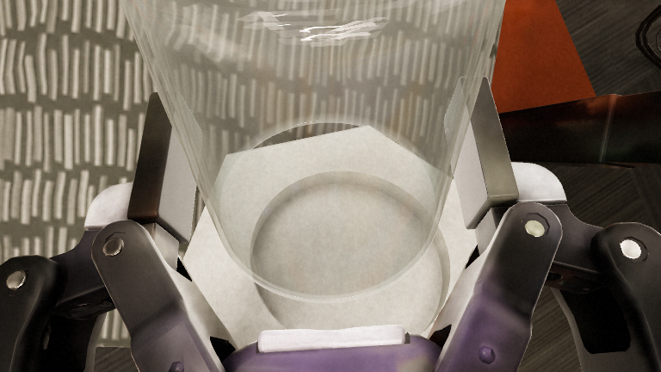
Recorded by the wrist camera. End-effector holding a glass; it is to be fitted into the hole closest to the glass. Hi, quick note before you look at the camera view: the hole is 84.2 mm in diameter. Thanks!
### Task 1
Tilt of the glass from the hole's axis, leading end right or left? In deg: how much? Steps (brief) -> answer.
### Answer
Leading end at (327, 197)
50 mm back along its center line: (321, 88)
If it were straight, that would be at (347, 91)
The difference has a component of 25.6 px left
At about 3.74 px/mm, that's 25.6 / 3.74 = 6.8 mm
Its rear end leans asin(6.8 / 50) = 8° that way, so its leading end points right
=> right, 8°
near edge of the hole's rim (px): (328, 351)
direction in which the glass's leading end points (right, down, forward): [0.02, 0.60, 0.80]
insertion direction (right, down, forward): [-0.11, 0.59, 0.80]
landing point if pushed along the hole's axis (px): (319, 237)
